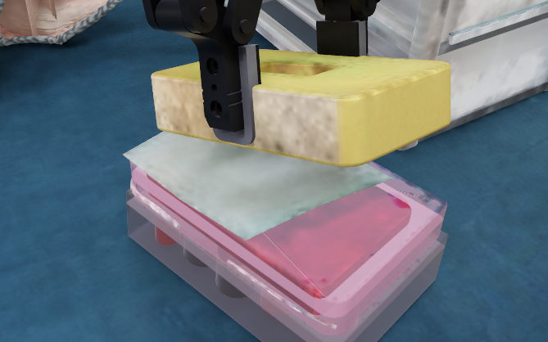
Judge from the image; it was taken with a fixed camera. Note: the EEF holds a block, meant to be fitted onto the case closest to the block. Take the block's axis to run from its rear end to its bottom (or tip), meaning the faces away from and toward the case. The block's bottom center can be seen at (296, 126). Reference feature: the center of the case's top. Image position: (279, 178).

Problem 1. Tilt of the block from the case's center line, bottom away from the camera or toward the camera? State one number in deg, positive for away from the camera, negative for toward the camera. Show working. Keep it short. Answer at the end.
If it were straight, the block would be seen about 52° from end-on
It's seen about 75° from end-on
Its rear end leans 75 - 52 = 23° away from the camera, so its bottom points toward the camera
So: -23

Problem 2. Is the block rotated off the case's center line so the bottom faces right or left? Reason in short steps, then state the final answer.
Bottom at (296, 126)
20 mm back along its center line: (293, 79)
If it were straight, that would be at (299, 87)
The difference has a component of 6.3 px left
At about 2.46 px/mm, that's 6.3 / 2.46 = 2.6 mm
Its rear end leans asin(2.6 / 20) = 7° that way, so its bottom points right
So: Right

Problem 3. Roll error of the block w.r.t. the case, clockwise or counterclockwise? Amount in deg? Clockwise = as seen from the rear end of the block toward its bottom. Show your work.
Across its bottom, its midline runs from (207, 112) to (410, 144)
Matched to the case, that would run from (207, 112) to (411, 144)
So it's rolled about 1° clockwise
So: Clockwise, 1°

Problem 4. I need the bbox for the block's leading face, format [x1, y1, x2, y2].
[148, 96, 458, 171]

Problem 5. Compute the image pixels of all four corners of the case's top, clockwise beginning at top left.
(117, 155), (238, 84), (450, 201), (337, 310)

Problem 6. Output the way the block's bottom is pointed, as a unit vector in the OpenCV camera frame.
[0.07, 0.95, 0.29]

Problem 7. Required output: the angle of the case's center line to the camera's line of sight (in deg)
48°

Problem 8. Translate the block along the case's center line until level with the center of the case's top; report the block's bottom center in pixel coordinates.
(292, 178)
